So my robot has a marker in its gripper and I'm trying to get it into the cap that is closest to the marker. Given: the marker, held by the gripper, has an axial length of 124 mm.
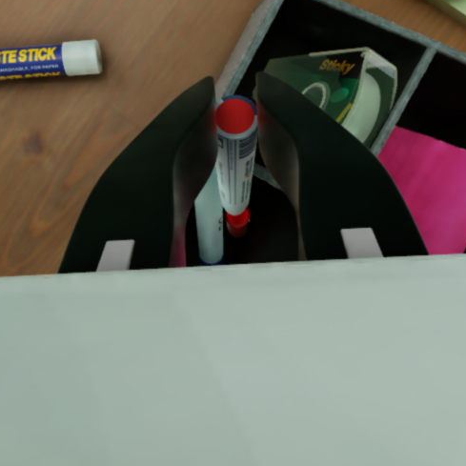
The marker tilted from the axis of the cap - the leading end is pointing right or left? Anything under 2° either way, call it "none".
none
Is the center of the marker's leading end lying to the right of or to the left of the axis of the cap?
left
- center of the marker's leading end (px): (234, 213)
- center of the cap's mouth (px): (237, 214)
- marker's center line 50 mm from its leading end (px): (234, 186)
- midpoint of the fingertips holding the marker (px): (233, 98)
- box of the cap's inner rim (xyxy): [227, 204, 247, 224]
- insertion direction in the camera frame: [0.07, 0.38, 0.92]
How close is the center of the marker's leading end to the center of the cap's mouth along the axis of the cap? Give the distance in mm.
Hard to tell when looking along the axis: about 0 to 5 mm. A look from the side would help.
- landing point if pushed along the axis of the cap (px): (234, 214)
